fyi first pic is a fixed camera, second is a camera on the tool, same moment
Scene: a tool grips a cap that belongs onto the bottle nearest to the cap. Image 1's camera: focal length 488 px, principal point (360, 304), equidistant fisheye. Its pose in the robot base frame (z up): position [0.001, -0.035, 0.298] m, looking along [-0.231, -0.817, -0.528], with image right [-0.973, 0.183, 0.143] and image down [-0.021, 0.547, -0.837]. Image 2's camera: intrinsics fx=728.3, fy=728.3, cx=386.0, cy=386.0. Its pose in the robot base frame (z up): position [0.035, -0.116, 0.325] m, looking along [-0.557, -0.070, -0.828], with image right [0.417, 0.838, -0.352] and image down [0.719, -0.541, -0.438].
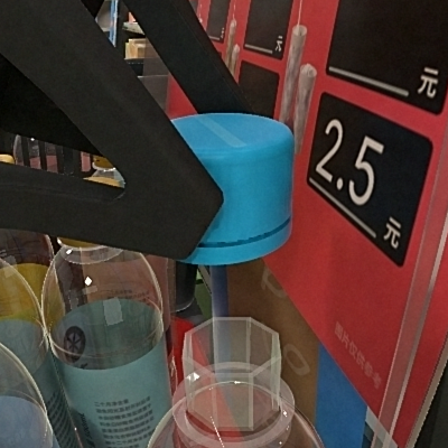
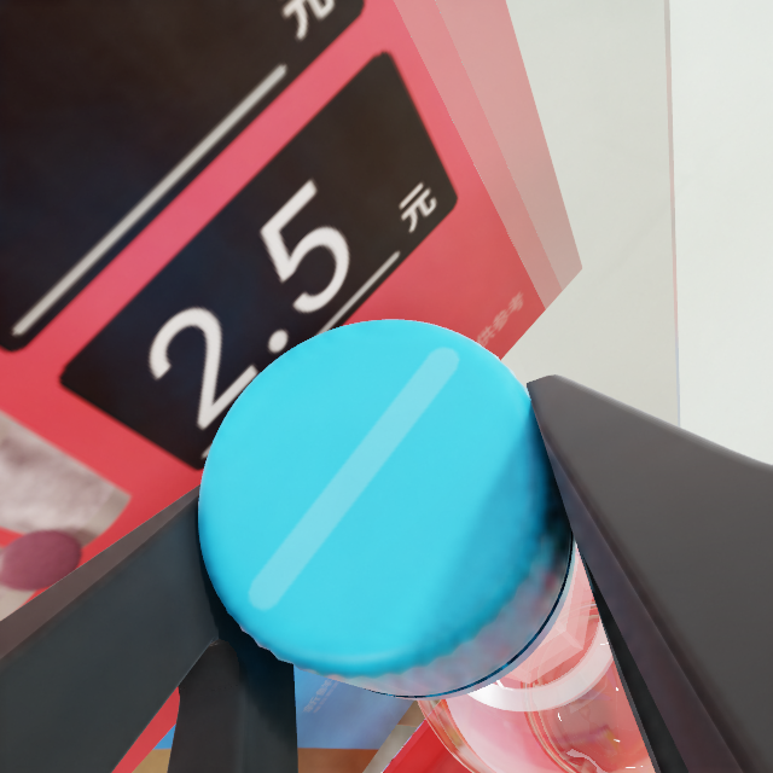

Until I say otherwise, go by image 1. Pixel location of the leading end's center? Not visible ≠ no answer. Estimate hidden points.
(219, 227)
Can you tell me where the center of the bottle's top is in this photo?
(231, 345)
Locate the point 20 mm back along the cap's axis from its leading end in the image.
(217, 131)
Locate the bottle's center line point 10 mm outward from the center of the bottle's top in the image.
(231, 309)
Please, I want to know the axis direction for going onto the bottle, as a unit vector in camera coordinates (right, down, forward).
[-0.14, 0.84, 0.53]
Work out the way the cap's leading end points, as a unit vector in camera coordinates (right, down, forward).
[-0.11, 0.81, 0.58]
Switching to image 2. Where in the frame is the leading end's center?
(423, 540)
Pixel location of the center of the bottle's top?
(488, 574)
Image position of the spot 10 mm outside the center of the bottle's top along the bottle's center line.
(469, 556)
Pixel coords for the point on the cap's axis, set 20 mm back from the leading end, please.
(359, 474)
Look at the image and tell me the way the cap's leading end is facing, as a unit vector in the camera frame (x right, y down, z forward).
[0.29, 0.43, 0.85]
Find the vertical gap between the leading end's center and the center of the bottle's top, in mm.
29.1 mm
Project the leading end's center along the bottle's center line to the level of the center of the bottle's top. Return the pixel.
(491, 597)
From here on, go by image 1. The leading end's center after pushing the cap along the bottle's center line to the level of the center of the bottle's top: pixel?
(220, 341)
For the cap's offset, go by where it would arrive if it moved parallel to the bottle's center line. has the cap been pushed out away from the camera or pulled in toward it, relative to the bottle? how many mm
pushed out away from the camera, 1.4 mm
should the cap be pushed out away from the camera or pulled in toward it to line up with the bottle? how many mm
pulled in toward the camera, 1.4 mm
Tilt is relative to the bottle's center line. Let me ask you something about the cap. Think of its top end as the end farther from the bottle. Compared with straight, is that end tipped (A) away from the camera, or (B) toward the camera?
B
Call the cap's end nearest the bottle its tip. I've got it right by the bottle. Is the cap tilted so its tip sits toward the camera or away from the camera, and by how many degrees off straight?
Tip away from the camera, 3°
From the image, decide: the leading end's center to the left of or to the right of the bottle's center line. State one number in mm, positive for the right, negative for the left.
-2.7
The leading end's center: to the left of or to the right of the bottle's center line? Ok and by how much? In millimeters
Left, 2.7 mm
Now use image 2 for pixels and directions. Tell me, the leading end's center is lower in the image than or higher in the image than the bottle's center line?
Lower
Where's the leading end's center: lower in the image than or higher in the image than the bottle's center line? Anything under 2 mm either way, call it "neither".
Lower
